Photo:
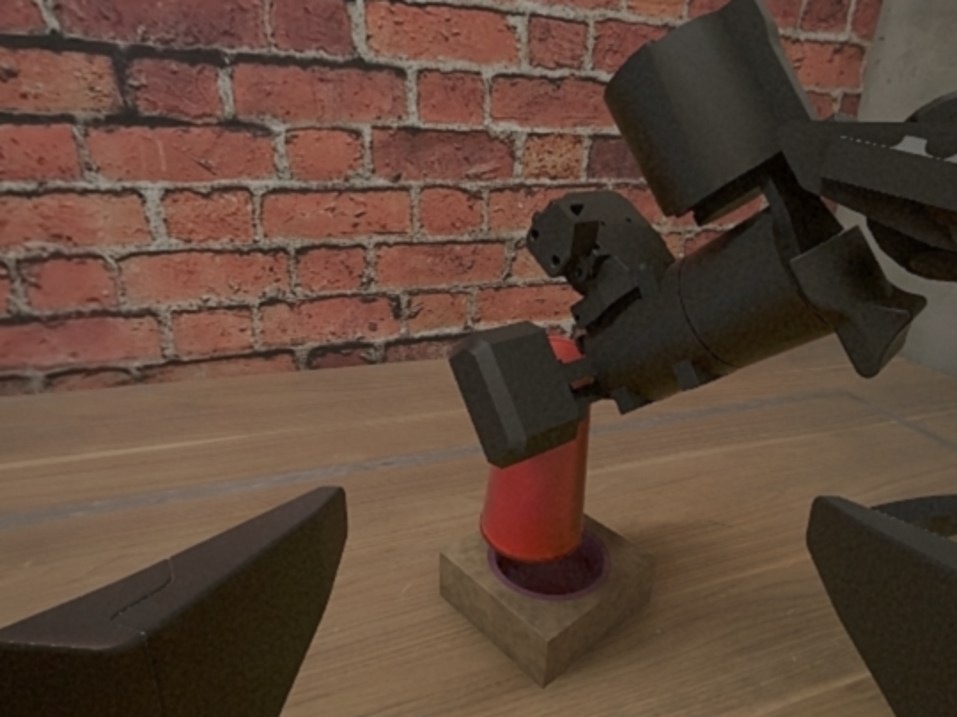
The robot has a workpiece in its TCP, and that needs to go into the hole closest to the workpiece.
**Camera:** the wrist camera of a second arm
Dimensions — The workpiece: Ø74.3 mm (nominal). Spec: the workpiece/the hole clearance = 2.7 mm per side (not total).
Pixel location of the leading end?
(531, 526)
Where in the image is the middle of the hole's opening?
(549, 555)
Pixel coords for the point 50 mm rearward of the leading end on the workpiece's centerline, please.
(538, 469)
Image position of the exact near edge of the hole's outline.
(546, 594)
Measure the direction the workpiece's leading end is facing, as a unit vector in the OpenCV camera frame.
[-0.09, 0.88, 0.47]
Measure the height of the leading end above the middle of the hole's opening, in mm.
24.0 mm
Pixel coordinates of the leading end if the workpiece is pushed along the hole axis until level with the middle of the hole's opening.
(529, 552)
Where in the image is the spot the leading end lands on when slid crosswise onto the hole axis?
(552, 528)
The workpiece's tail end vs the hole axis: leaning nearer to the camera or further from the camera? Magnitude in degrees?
nearer, 4°
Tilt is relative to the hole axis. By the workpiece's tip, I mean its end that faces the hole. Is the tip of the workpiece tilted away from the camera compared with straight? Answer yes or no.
yes
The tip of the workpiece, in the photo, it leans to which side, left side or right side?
left
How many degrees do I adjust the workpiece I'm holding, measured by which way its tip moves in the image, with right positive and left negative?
2°
